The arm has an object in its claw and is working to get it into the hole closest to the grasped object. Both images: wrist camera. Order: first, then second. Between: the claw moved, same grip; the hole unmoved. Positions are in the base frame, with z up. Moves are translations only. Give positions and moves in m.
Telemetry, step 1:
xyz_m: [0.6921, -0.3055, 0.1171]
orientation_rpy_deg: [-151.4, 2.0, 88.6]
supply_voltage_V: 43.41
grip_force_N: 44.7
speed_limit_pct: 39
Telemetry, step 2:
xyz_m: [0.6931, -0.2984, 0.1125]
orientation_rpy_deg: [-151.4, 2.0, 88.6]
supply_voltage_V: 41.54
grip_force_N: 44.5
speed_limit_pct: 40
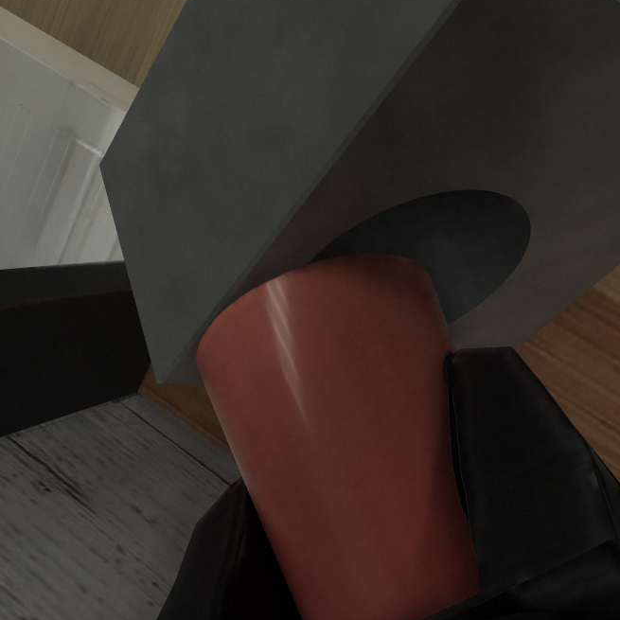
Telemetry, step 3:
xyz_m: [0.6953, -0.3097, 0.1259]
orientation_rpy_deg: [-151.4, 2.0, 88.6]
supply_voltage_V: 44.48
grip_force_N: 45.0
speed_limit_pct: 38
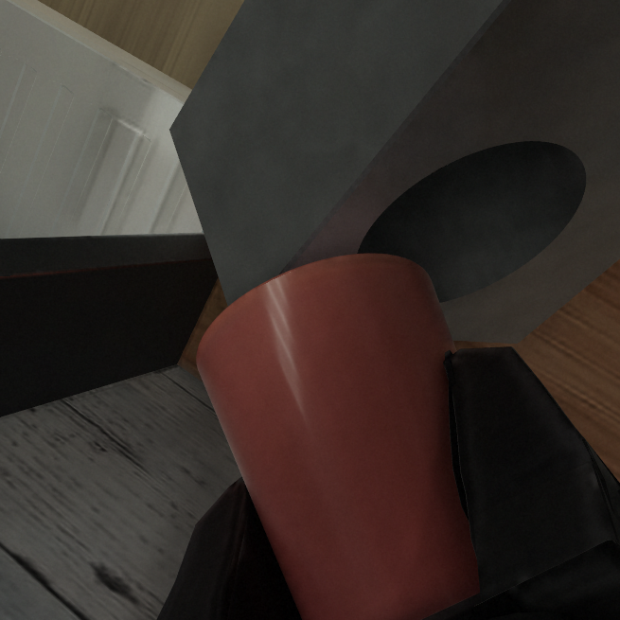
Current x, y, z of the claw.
[0.6953, -0.3097, 0.1259]
